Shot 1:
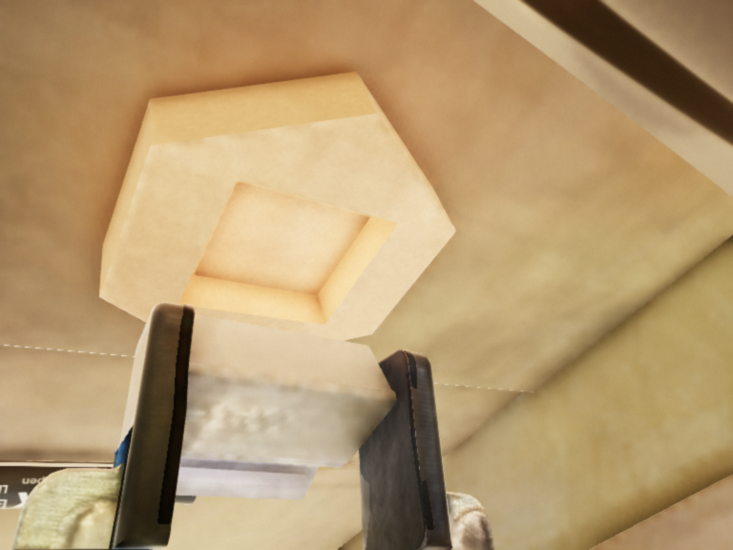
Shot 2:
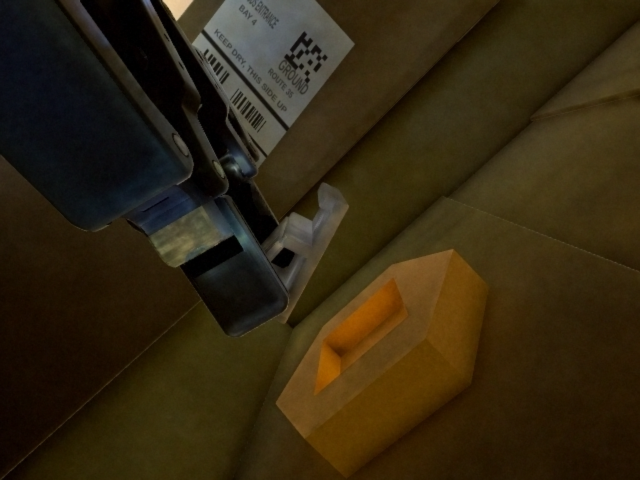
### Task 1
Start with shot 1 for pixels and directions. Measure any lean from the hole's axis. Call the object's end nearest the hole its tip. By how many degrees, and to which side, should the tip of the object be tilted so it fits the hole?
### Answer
3° to the right
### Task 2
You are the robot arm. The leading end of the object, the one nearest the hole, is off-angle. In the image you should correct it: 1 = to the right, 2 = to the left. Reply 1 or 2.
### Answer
1
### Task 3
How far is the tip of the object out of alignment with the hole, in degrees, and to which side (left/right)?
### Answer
3 degrees, left
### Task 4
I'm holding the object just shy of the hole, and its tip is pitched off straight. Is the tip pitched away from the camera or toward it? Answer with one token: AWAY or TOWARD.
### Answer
AWAY
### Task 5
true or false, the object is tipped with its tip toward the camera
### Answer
false
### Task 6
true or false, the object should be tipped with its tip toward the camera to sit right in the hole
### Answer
true
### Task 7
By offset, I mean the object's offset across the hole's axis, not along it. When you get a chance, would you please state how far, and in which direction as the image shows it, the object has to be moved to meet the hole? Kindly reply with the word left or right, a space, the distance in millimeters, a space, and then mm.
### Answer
right 14.6 mm
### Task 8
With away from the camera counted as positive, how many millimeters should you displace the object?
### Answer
-6.2 mm
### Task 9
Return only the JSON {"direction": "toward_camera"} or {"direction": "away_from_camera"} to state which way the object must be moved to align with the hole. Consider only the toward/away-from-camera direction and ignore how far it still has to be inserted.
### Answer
{"direction": "toward_camera"}
